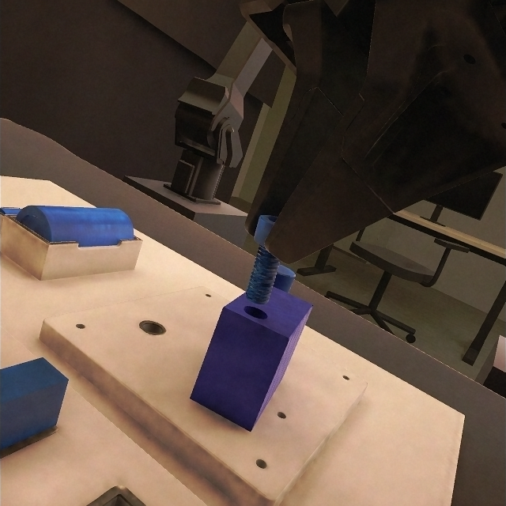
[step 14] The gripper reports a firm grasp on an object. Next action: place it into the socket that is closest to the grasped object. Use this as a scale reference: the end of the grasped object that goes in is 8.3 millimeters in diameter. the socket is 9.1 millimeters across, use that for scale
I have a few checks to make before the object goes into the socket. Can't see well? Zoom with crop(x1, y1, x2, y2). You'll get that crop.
crop(200, 220, 320, 340)
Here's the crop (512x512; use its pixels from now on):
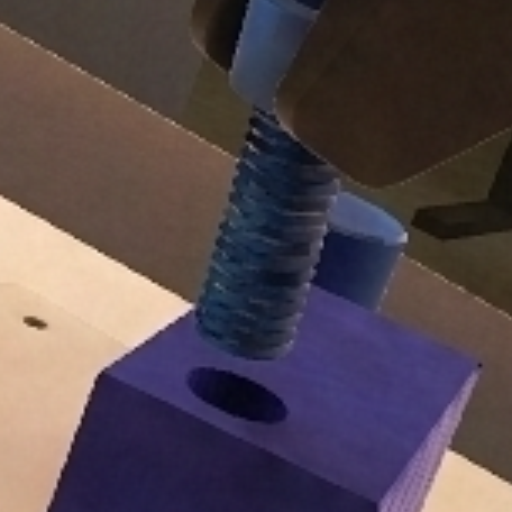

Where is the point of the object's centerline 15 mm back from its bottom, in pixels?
[290, 164]

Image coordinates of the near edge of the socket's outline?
[228, 414]

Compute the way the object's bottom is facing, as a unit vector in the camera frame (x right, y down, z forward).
[-0.25, 0.92, 0.31]

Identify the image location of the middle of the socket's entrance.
[236, 394]

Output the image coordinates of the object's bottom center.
[241, 335]

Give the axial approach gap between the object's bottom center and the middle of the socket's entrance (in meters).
0.006 m

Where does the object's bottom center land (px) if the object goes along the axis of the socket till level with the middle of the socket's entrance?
[216, 402]

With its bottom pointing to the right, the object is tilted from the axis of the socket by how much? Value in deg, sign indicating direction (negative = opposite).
+4.8

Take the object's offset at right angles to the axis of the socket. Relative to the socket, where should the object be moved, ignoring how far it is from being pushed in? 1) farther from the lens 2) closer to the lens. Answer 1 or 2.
1

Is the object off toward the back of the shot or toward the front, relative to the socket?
Toward the front

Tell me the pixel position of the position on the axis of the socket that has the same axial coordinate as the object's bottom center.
[261, 329]
